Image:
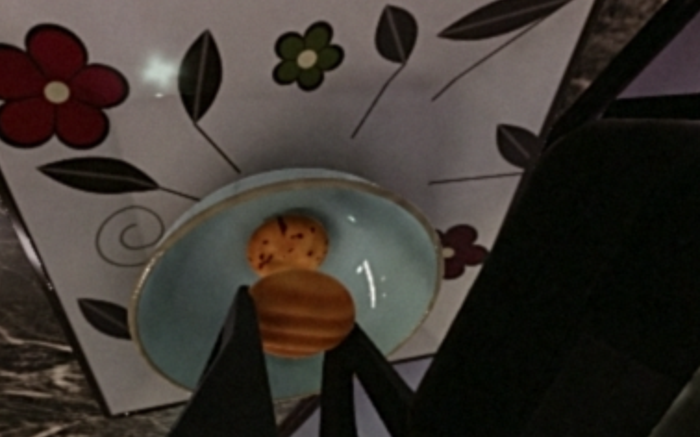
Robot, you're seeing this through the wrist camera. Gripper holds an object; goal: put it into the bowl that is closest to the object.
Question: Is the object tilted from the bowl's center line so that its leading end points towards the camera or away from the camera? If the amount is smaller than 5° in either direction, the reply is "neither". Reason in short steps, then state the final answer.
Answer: If it were straight, the object would be seen about 50° from end-on
It's seen about 47° from end-on
Its rear end leans 50 - 47 = 3° towards the camera, so its leading end points away from the camera
=> neither
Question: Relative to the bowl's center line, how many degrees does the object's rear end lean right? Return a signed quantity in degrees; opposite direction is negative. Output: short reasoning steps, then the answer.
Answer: Leading end at (297, 308)
10 mm back along its center line: (298, 331)
If it were straight, that would be at (304, 330)
The difference has a component of 5.8 px left
At about 3.03 px/mm, that's 5.8 / 3.03 = 1.9 mm
Its rear end leans asin(1.9 / 10) = 11° that way, so its leading end points right
=> -11
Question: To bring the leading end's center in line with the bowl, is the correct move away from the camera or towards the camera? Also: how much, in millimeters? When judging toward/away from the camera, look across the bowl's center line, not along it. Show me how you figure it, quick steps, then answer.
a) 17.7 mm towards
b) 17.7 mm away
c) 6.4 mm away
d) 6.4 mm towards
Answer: Leading end at (297, 308), bowl at (294, 315)
Gap along the axis ≈ 12.0 mm
Pushed straight in, it lands at (289, 284)
Its miss has a component of 30.8 px towards the camera
Scale that way ≈ 1.74 px/mm
Offset = 30.8 / 1.74 = 17.7 mm
=> b
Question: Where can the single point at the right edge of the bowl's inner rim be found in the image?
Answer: (435, 269)
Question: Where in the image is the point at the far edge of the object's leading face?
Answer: (307, 343)
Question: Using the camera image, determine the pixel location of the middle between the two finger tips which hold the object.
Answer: (291, 316)
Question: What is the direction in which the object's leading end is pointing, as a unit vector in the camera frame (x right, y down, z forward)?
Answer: [-0.03, -0.62, 0.78]
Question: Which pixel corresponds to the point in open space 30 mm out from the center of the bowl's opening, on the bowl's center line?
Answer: (315, 380)
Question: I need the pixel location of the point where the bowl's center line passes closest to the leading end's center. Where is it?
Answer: (302, 339)
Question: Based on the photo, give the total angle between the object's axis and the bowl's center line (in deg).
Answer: 12
